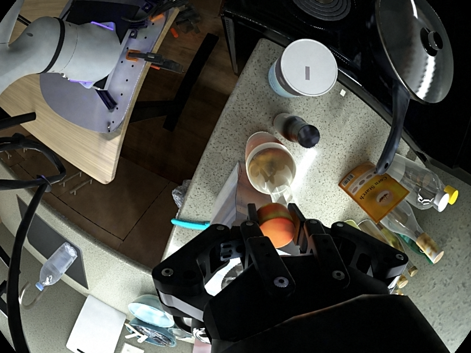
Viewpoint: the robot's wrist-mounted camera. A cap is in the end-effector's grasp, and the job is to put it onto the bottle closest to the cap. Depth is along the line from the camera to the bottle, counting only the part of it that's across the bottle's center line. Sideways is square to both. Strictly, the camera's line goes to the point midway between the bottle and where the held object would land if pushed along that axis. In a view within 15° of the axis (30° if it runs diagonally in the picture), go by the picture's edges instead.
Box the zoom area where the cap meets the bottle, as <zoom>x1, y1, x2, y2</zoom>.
<zoom>230, 170, 340, 280</zoom>
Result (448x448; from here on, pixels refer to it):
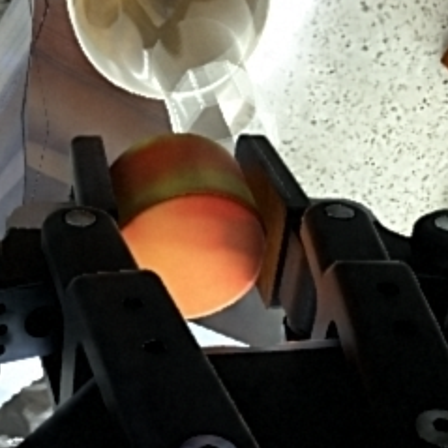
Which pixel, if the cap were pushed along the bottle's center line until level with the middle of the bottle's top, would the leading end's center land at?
(158, 139)
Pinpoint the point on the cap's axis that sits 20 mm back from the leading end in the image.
(186, 252)
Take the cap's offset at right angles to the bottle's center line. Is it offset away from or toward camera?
Toward
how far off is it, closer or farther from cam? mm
closer, 6.9 mm
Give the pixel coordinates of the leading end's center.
(171, 193)
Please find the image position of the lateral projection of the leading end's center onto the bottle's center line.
(250, 194)
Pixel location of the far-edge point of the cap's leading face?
(189, 245)
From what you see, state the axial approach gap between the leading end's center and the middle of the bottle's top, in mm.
23.0 mm
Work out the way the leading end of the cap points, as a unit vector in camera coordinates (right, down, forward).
[0.02, -0.38, 0.92]
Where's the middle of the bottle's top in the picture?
(229, 141)
